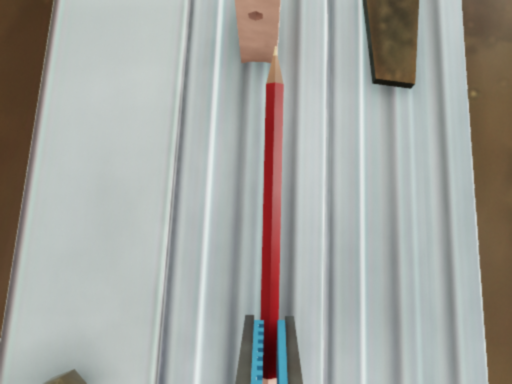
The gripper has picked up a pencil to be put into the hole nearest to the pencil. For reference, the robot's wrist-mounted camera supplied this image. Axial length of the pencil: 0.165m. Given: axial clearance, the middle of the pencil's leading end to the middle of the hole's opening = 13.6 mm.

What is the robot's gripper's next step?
Tilt the pencil's rear end 9° to the near side, pivoting on its leading end. Move the pencil 9 mm left and 1 mm to the far side. Then guide it straight in.

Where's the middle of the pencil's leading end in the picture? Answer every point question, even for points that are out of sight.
[275, 46]

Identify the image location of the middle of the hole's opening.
[255, 15]

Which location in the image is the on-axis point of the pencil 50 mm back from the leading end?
[272, 169]

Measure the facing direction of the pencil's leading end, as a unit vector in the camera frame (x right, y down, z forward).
[0.02, -1.00, 0.03]

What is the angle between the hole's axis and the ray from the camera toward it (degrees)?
57°

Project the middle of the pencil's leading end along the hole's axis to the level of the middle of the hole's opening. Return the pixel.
[276, 16]
